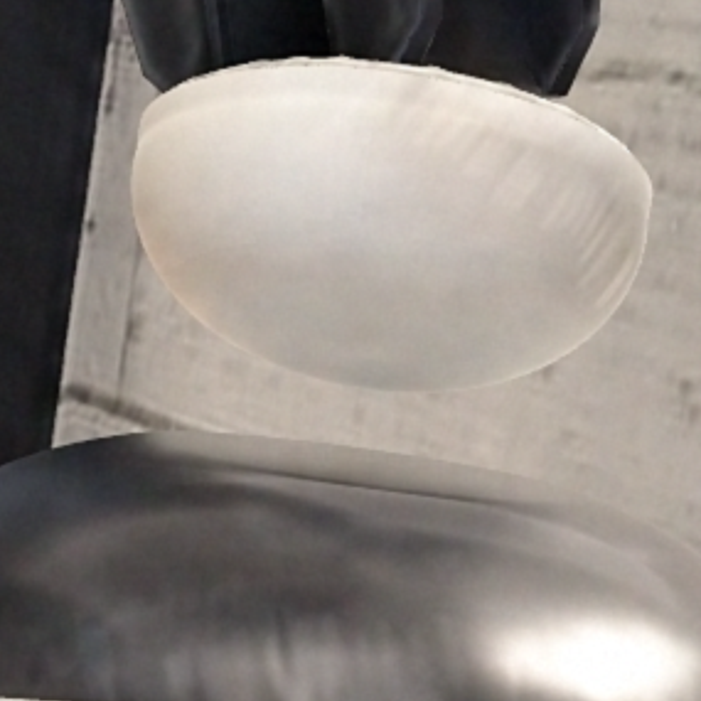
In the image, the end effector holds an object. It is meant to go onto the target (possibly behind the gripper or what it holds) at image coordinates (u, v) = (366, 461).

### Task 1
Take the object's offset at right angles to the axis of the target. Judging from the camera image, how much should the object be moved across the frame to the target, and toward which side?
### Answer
1.5 mm toward the right
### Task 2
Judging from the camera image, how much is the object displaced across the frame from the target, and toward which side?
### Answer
1.5 mm toward the left
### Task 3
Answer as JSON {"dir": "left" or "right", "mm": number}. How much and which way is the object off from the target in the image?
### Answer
{"dir": "left", "mm": 1.5}
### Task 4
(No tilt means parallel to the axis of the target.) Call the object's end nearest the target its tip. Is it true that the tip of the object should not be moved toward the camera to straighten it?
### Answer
Yes
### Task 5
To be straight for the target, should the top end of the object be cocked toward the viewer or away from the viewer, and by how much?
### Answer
Toward the viewer, 19°
